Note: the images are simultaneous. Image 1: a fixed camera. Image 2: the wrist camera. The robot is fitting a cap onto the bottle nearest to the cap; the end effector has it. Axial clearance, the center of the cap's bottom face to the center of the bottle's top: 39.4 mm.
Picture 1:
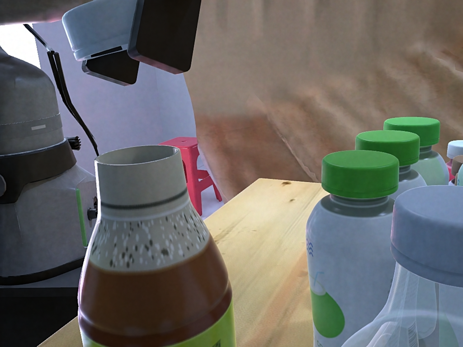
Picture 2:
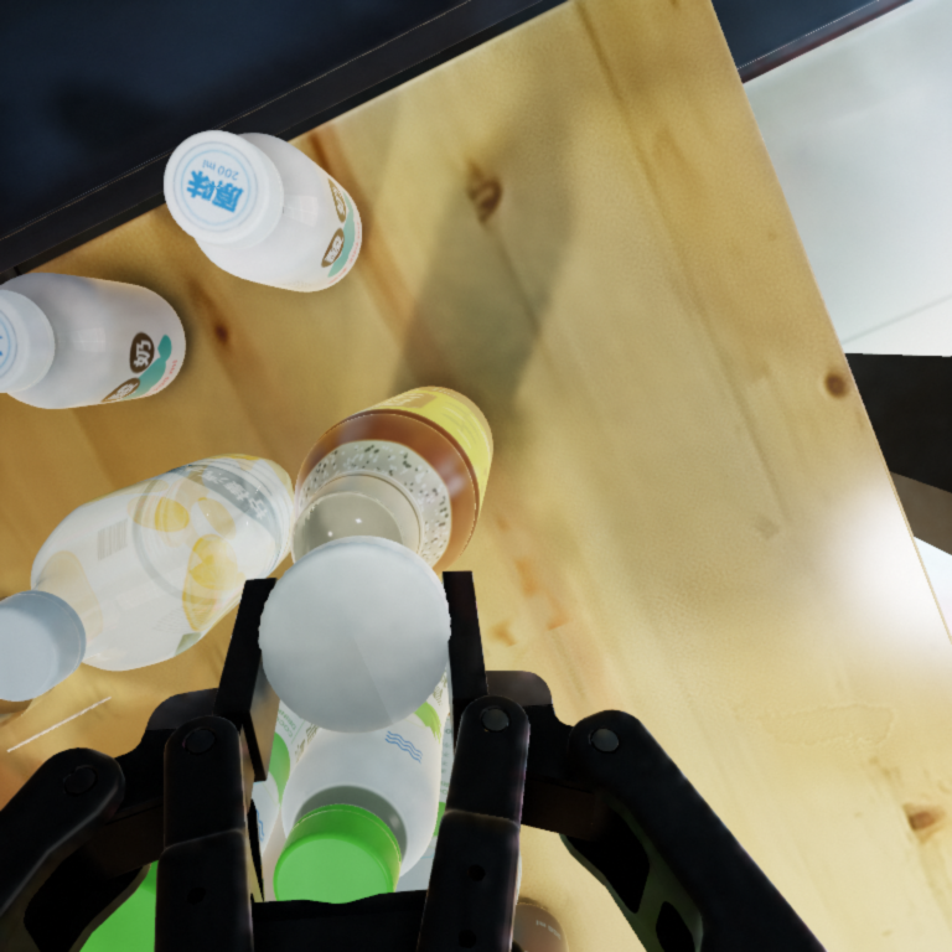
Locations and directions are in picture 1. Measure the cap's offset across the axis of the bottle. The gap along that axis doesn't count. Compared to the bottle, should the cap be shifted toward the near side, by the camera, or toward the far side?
Toward the near side, 13.2 mm.
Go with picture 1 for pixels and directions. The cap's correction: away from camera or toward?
Toward the camera.
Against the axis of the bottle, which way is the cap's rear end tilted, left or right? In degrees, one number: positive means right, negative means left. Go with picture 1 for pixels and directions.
-12
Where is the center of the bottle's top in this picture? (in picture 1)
[138, 154]
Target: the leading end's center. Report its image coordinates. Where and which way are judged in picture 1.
[127, 47]
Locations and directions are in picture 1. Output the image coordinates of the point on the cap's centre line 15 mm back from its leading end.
[113, 6]
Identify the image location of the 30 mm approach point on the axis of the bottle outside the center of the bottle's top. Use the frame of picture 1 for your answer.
[127, 73]
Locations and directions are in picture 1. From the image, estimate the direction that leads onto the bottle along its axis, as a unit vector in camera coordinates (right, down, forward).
[0.06, 0.96, 0.28]
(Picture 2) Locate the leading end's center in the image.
[362, 624]
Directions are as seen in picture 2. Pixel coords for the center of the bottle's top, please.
[349, 547]
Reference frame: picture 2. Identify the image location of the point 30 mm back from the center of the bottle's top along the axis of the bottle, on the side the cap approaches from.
[320, 581]
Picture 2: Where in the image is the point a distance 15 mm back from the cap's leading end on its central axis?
[354, 638]
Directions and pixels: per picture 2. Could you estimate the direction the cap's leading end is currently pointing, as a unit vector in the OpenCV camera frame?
[-0.05, 0.01, 1.00]
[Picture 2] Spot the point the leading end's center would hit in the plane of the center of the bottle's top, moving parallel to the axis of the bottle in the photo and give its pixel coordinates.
[391, 571]
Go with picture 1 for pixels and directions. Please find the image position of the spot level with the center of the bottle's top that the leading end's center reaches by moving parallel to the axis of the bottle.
[140, 147]
